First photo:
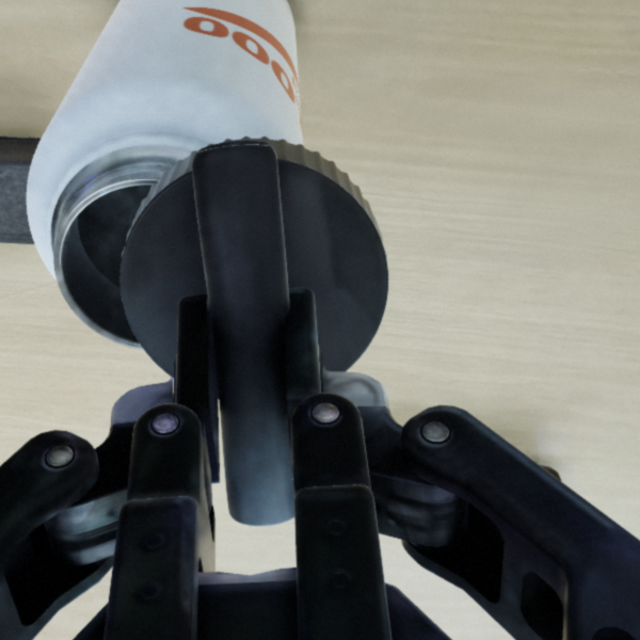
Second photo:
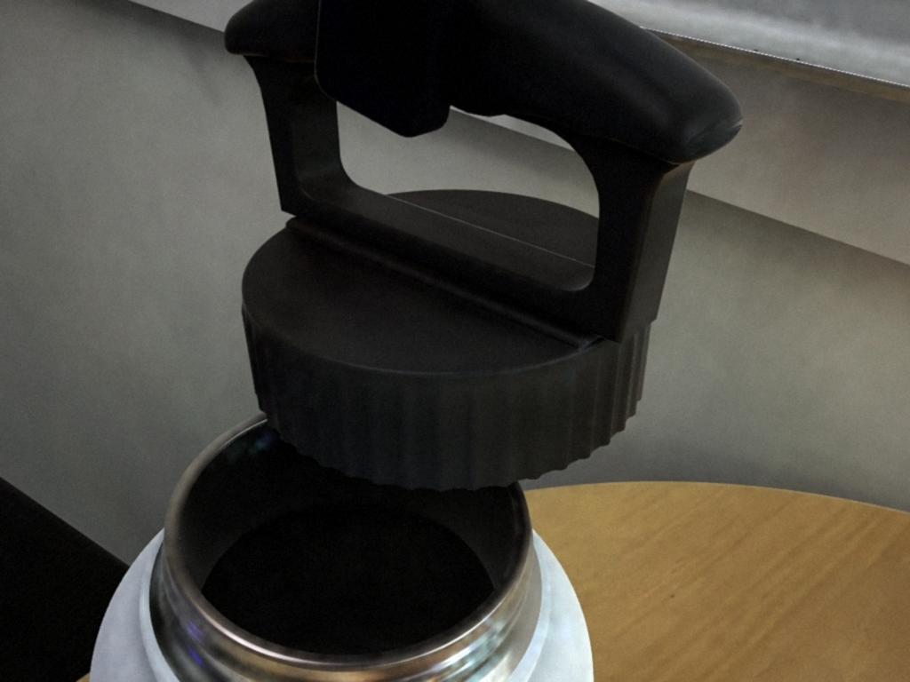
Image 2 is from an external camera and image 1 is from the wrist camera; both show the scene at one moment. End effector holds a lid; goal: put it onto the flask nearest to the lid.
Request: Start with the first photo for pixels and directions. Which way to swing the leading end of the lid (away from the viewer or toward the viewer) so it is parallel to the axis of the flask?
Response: toward
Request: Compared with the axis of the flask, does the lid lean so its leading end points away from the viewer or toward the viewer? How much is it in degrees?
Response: 8° away
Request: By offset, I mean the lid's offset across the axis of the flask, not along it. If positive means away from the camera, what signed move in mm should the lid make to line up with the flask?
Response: +13.1 mm
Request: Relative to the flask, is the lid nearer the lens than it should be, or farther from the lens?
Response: Nearer
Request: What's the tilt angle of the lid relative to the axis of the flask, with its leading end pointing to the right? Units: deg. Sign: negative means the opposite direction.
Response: +1
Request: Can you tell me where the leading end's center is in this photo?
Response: (254, 257)
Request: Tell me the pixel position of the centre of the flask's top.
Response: (153, 269)
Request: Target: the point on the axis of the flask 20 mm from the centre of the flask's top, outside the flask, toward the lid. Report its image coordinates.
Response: (144, 307)
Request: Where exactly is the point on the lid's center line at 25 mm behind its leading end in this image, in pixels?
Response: (253, 295)
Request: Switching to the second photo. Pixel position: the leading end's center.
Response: (449, 367)
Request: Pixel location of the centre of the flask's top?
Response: (350, 508)
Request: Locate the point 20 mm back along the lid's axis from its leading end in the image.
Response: (448, 266)
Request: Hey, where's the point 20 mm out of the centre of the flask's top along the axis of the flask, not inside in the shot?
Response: (352, 415)
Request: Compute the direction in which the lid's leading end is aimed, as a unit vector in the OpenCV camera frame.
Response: [0.01, 0.86, 0.52]
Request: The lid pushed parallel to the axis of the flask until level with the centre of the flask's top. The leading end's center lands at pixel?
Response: (445, 405)
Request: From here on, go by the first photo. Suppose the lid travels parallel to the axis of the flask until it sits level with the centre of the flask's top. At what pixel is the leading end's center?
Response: (255, 241)
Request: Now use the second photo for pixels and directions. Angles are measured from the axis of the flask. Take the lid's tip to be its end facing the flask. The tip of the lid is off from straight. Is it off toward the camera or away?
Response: toward
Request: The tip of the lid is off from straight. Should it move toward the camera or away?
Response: away
